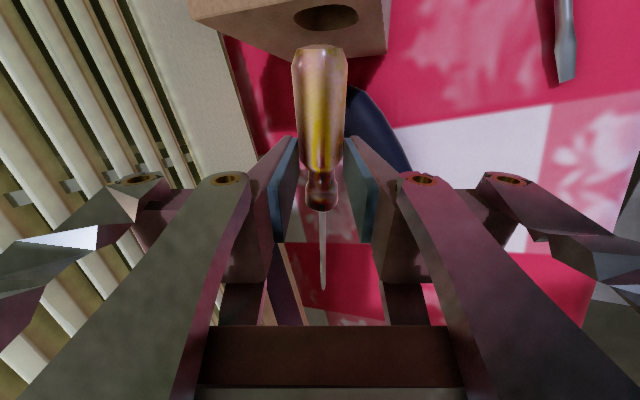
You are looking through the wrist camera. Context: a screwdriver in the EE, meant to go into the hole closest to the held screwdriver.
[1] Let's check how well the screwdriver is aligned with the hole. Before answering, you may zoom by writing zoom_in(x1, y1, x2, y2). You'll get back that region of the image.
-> zoom_in(180, 0, 510, 330)
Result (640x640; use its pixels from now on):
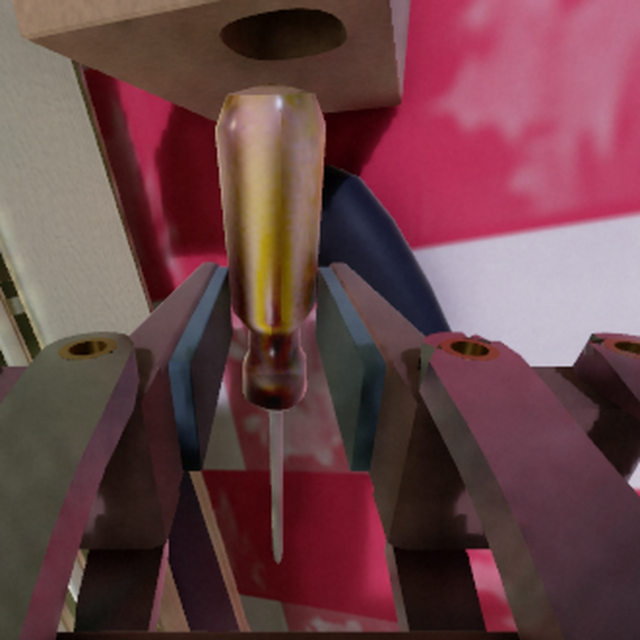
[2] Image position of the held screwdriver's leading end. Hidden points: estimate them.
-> (270, 82)
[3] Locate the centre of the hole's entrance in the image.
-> (284, 38)
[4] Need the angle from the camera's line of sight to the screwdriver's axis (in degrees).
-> 90
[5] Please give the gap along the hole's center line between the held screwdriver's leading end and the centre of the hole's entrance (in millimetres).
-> 6.5
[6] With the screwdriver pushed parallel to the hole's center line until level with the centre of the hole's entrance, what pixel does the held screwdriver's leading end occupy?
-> (269, 42)
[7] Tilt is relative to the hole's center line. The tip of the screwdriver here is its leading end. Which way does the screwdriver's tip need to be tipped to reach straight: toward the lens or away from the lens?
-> Away from the lens, by 13°.
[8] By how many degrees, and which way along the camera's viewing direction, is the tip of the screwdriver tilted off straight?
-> 13° toward the camera
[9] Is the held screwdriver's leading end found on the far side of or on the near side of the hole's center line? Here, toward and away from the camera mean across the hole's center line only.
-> far side
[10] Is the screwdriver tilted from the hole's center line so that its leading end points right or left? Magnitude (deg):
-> 1 degree right
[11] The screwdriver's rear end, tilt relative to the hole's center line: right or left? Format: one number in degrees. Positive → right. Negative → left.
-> -1
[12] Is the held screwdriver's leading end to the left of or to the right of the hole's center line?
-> left
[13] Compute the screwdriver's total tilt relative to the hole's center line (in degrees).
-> 13
